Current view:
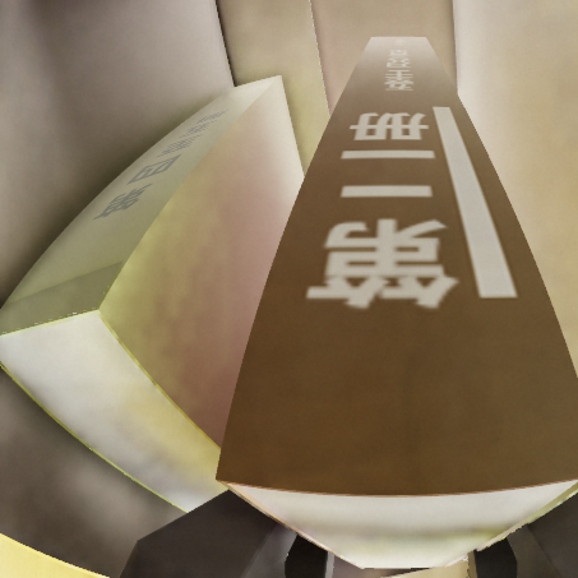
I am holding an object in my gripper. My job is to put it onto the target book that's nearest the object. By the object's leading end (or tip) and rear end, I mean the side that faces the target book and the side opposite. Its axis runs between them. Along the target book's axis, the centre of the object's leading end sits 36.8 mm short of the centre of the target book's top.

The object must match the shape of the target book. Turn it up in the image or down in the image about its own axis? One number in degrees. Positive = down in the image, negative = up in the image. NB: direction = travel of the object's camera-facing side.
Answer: -6
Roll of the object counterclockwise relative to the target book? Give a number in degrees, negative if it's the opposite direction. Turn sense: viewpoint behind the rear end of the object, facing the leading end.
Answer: +6
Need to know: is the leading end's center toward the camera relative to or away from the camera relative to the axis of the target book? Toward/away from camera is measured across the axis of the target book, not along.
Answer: Toward
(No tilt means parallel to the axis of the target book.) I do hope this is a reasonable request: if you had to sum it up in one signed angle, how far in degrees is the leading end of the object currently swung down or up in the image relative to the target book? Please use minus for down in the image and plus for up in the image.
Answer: +11°
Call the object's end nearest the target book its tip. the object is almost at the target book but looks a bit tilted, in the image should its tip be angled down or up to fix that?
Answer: its tip should be angled down.
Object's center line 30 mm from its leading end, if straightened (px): (419, 233)
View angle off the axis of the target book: 79°
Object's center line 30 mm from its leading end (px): (421, 244)
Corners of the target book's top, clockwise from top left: (281, 73), (322, 247), (351, 555), (98, 307)
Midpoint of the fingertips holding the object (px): (399, 424)
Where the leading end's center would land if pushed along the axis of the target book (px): (283, 261)
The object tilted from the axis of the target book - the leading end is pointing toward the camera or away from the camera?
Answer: Away
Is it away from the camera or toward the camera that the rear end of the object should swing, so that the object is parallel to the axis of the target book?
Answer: Away
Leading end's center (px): (358, 245)
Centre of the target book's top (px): (292, 254)
